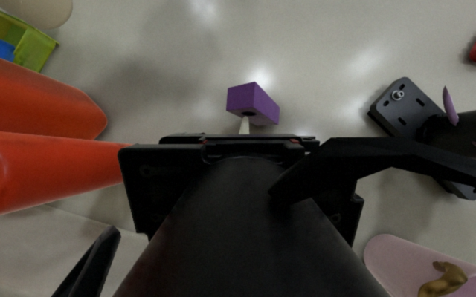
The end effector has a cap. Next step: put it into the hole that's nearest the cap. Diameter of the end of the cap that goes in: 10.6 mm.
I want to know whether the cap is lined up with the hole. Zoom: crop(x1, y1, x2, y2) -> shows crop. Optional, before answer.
crop(190, 50, 290, 150)
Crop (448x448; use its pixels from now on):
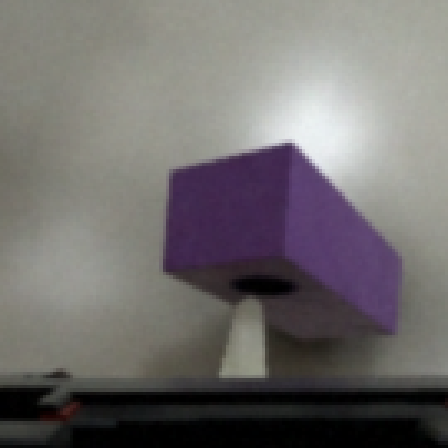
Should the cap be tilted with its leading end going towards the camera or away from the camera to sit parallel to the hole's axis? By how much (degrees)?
9° towards
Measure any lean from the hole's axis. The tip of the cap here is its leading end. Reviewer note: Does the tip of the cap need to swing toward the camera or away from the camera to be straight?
The tip needs to swing 9° toward the camera.
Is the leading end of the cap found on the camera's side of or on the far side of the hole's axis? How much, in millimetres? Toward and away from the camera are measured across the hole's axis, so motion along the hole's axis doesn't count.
Can't tell exactly from this view: somewhere between 8.0 mm to the camera's side and 5.0 mm to the far side. A closer look or another angle would help.
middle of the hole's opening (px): [263, 286]
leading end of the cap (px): [250, 299]
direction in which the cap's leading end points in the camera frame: [0.10, -0.98, 0.19]
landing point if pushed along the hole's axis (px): [251, 285]
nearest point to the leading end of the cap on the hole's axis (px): [262, 300]
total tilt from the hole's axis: 9°
